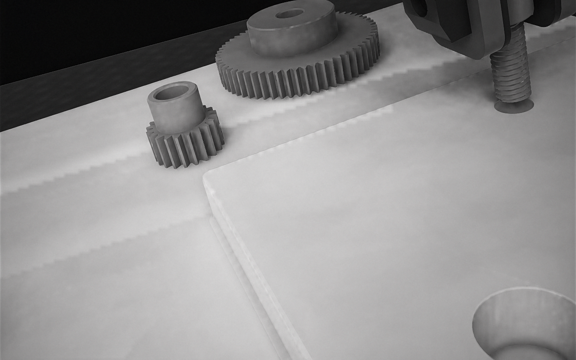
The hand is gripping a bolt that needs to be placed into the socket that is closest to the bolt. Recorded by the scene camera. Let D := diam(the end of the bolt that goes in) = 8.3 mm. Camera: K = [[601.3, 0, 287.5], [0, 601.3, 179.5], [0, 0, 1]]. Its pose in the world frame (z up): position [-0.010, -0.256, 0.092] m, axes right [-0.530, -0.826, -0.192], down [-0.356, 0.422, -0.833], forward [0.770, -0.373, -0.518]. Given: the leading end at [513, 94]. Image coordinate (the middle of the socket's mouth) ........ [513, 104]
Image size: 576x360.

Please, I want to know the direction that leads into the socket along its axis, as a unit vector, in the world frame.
[0.00, 0.00, -1.00]
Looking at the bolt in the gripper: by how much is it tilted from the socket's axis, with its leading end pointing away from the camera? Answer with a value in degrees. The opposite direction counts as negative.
3
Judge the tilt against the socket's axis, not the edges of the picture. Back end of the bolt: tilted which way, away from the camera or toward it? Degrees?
Toward the camera, 3°
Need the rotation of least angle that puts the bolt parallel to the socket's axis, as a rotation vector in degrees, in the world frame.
[6, -3, 0]
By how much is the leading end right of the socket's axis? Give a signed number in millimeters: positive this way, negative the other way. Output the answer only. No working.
-0.1
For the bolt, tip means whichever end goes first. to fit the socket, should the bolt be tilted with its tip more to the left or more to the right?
left
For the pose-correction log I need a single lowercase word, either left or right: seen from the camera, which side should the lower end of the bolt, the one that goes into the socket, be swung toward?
left
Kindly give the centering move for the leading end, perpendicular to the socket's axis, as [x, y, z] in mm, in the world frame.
[-0.4, 0.3, 0.0]
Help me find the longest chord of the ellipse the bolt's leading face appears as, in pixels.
36 px
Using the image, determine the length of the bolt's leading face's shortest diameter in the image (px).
16 px
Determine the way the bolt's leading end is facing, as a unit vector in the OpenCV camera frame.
[0.31, 0.80, 0.52]
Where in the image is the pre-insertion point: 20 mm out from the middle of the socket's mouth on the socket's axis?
[514, 25]
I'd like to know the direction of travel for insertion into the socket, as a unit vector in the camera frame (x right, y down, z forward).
[0.19, 0.83, 0.52]
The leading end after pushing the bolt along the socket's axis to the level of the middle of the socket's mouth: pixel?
[513, 103]
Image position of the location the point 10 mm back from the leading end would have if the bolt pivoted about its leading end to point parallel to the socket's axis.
[513, 55]
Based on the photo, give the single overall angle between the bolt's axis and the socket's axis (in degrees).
7°
